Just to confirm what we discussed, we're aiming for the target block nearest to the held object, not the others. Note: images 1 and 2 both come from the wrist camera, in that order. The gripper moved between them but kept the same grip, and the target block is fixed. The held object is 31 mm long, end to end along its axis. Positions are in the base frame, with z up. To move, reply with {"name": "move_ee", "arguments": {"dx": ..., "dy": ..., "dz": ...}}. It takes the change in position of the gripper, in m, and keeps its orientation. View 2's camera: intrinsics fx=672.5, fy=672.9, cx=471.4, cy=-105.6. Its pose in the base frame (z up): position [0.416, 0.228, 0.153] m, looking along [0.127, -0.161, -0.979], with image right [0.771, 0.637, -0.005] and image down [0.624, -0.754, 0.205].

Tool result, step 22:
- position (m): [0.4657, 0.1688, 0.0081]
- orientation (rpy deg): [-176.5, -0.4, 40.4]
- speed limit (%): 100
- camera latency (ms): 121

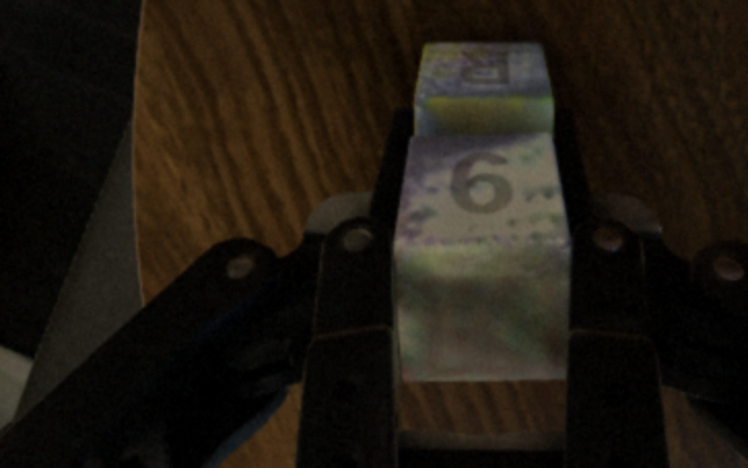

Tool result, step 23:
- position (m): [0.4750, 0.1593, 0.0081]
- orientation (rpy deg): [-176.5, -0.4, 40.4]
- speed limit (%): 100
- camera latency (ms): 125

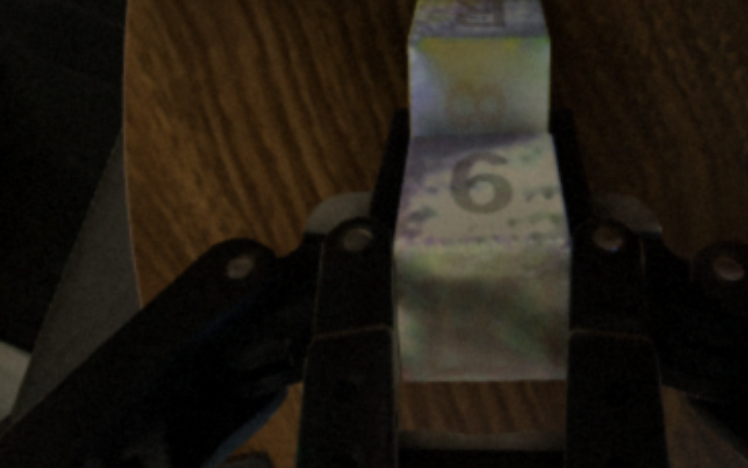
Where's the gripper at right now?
[0.4750, 0.1593, 0.0081]

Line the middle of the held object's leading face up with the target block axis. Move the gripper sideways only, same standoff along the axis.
{"name": "move_ee", "arguments": {"dx": -0.0128, "dy": 0.0144, "dz": 0.0000}}

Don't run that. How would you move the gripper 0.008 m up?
{"name": "move_ee", "arguments": {"dx": 0.0000, "dy": 0.0000, "dz": 0.0080}}
